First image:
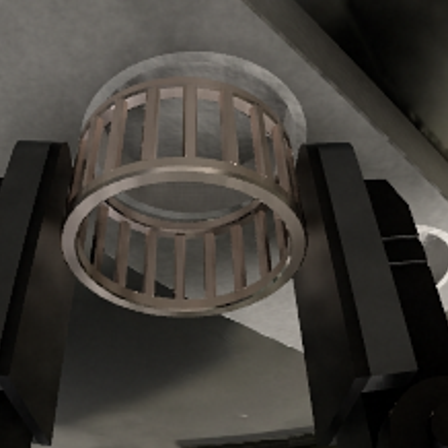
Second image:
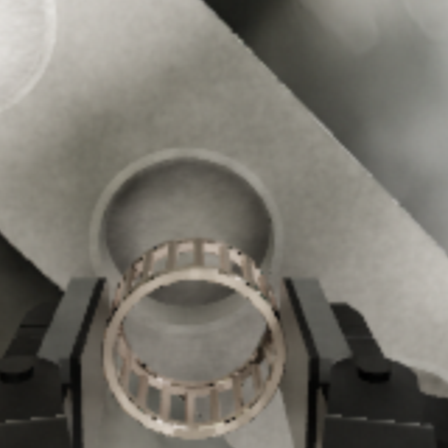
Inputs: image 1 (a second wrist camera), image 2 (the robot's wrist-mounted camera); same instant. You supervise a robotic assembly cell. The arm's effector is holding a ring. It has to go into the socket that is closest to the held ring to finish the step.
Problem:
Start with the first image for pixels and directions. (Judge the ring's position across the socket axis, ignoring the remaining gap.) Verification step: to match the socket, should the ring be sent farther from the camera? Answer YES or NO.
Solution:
YES

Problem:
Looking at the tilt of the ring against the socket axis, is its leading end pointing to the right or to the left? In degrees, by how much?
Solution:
1° right

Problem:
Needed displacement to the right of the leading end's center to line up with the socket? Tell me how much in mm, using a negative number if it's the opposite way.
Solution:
1.7

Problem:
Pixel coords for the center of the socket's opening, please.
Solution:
(194, 146)

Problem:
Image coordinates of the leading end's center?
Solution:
(184, 162)

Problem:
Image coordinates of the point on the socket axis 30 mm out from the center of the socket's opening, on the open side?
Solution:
(198, 281)

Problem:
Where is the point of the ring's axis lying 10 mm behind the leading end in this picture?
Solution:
(183, 211)

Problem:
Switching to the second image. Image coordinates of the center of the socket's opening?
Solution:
(186, 243)

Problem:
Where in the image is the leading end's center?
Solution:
(194, 316)

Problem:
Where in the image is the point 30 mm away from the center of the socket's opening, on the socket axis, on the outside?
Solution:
(182, 295)

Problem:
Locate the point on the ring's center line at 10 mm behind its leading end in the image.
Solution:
(194, 337)

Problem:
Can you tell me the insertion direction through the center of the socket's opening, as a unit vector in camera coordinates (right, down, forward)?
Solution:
[-0.01, -0.22, 0.98]

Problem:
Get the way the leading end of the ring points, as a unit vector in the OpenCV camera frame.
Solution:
[-0.02, -0.22, 0.98]

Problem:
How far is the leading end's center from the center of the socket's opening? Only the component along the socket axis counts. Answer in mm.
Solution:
14.9 mm

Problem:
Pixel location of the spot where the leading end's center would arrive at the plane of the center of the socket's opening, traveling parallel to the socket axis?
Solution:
(195, 289)

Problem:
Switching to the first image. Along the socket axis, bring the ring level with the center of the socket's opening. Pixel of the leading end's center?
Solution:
(183, 102)
